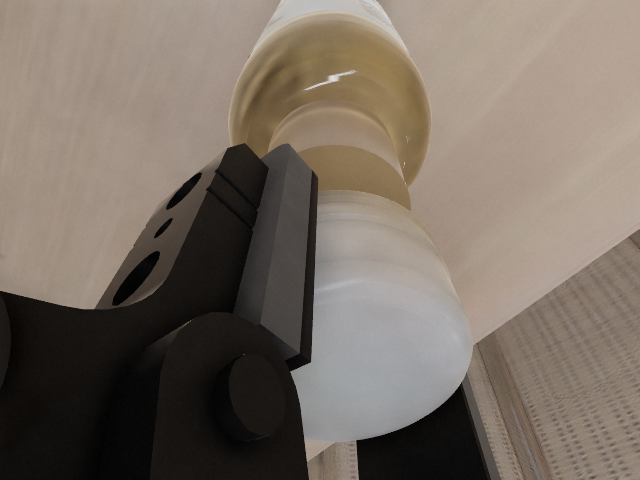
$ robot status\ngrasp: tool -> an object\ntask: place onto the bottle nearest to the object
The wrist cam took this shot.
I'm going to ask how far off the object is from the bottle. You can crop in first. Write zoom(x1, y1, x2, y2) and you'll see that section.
zoom(130, 0, 520, 390)
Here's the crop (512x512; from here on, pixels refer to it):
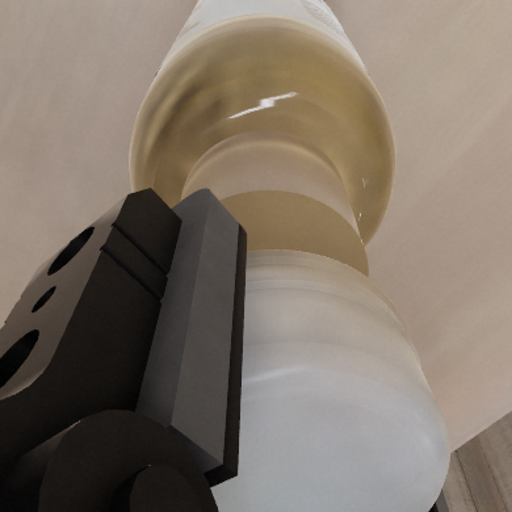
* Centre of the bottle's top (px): [266, 283]
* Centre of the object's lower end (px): [266, 373]
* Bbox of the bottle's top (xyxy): [165, 189, 368, 357]
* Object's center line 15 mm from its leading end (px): [277, 455]
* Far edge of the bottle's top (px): [268, 357]
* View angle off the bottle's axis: 36°
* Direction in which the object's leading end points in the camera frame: [-0.06, -0.58, 0.82]
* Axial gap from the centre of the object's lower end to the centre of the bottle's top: 20 mm
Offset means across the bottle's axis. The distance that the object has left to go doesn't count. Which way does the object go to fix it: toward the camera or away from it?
Toward the camera, 2 mm.
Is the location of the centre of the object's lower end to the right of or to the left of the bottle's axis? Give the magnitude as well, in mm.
0 mm
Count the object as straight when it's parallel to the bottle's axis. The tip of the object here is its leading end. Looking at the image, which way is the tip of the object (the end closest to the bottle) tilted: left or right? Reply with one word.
left
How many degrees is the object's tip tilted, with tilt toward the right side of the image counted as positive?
-4°
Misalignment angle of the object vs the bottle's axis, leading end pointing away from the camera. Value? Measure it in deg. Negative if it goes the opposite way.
+4
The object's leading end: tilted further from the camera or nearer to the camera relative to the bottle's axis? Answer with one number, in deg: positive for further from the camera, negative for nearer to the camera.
+4
